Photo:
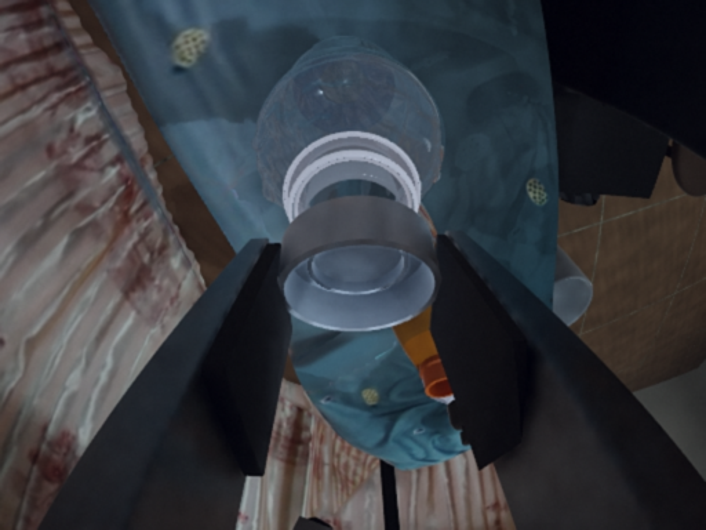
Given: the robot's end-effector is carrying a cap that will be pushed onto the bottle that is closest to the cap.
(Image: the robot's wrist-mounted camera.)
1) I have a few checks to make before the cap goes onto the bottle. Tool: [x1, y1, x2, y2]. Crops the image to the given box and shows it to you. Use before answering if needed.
[220, 130, 450, 360]
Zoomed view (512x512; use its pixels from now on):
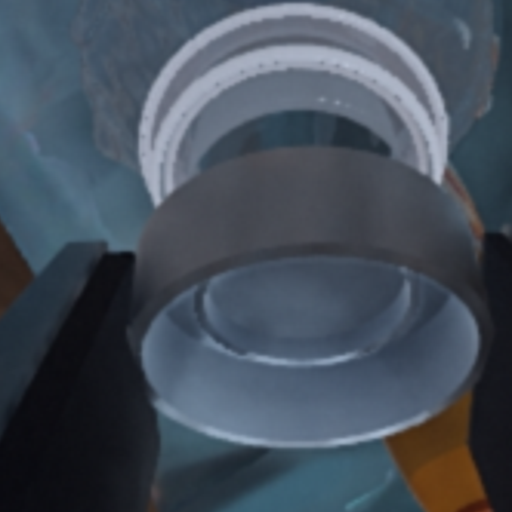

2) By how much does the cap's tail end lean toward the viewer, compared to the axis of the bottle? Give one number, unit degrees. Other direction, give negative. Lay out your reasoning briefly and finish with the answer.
Leading end at (305, 265)
10 mm back along its center line: (310, 347)
If it were straight, that would be at (310, 329)
The difference has a component of 19.4 px away from the viewer
At about 8.04 px/mm, that's 19.4 / 8.04 = 2.4 mm
Its tail end leans asin(2.4 / 10) = 14° that way, so its leading end points toward the viewer
Final answer: -14
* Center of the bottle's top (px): (298, 214)
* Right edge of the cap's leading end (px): (471, 255)
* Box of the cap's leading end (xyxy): [137, 137, 471, 357]
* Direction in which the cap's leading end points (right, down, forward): [-0.04, -0.79, 0.61]
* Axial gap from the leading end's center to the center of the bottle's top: 10.0 mm
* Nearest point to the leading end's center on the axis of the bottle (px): (302, 266)
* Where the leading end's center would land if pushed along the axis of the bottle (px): (301, 213)
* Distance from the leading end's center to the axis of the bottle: 0.3 mm
